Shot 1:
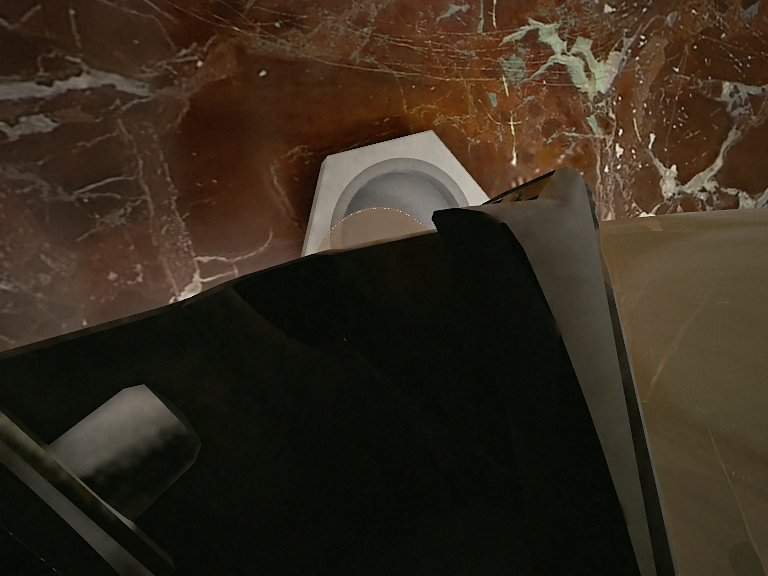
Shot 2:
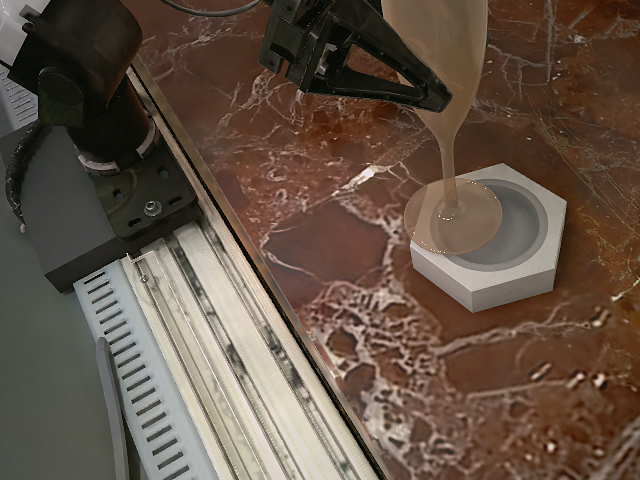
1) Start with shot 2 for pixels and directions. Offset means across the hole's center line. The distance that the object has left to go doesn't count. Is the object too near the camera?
No
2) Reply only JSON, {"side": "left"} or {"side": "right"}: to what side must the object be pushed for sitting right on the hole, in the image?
{"side": "right"}
